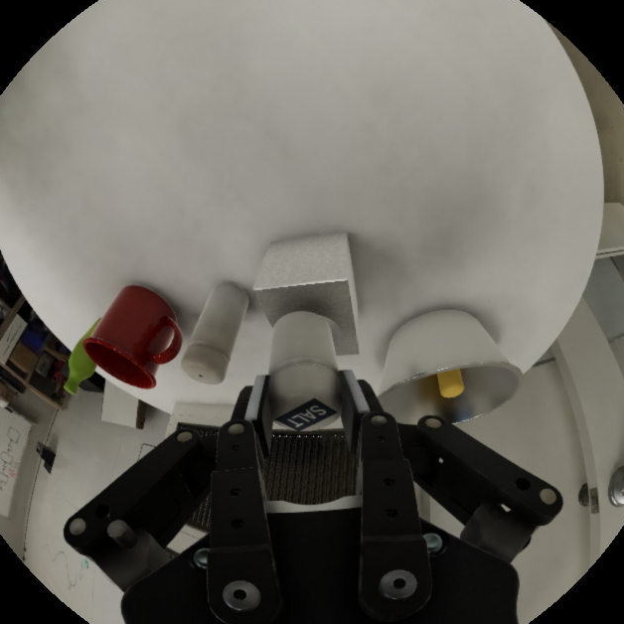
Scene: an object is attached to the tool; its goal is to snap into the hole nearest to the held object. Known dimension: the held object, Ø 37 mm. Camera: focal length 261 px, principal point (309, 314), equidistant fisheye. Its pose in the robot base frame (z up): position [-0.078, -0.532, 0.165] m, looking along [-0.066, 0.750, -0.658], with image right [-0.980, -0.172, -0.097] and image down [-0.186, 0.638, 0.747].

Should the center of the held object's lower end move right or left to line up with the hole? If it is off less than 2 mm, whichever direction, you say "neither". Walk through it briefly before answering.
Leading end at (301, 333), hole at (312, 332)
Gap along the axis ≈ 13.3 mm
Pushed straight in, it lands at (303, 317)
Its miss has a component of 10.9 px left
Scale that way ≈ 1.48 px/mm
Offset = 10.9 / 1.48 = 7.4 mm
Final answer: Right

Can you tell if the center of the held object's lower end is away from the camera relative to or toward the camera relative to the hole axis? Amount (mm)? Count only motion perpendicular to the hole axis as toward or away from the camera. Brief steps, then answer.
Leading end at (301, 333), hole at (312, 332)
Gap along the axis ≈ 13.3 mm
Pushed straight in, it lands at (303, 317)
Its miss has a component of 13.6 px toward the camera
Scale that way ≈ 0.93 px/mm
Offset = 13.6 / 0.93 = 14.6 mm
Final answer: Toward, 14.6 mm

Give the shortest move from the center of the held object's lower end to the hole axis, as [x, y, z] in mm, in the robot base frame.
[-8.7, 13.9, 0.0]

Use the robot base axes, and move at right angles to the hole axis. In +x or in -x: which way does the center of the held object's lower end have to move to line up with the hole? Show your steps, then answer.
Move right ≈ 7.4 mm, along [-1.00, -0.09, 0.00]
Move away from the camera ≈ 14.7 mm, along [-0.09, 1.00, 0.00]
x: 7.4 × -1.0 + 14.7 × -0.09 = -8.7 mm
Final answer: -x

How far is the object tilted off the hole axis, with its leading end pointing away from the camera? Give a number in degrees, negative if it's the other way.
14

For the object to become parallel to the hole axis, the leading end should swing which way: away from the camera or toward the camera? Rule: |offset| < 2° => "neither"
Toward

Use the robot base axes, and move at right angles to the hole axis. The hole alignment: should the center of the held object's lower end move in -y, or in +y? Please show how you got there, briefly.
Move right ≈ 7.4 mm, along [-1.00, -0.09, 0.00]
Move away from the camera ≈ 14.7 mm, along [-0.09, 1.00, 0.00]
y: 7.4 × -0.09 + 14.7 × 1.0 = 14.0 mm
Final answer: +y

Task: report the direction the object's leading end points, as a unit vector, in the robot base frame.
[0.11, 0.25, -0.96]

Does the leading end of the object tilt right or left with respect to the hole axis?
Left

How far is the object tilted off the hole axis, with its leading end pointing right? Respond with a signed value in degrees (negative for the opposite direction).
-7

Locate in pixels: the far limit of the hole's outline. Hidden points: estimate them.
(310, 347)

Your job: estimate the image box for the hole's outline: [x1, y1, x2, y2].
[285, 314, 340, 347]

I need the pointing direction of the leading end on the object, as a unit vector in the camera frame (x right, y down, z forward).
[-0.05, -0.58, 0.81]

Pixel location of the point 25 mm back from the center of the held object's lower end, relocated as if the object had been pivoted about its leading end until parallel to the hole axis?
(296, 368)
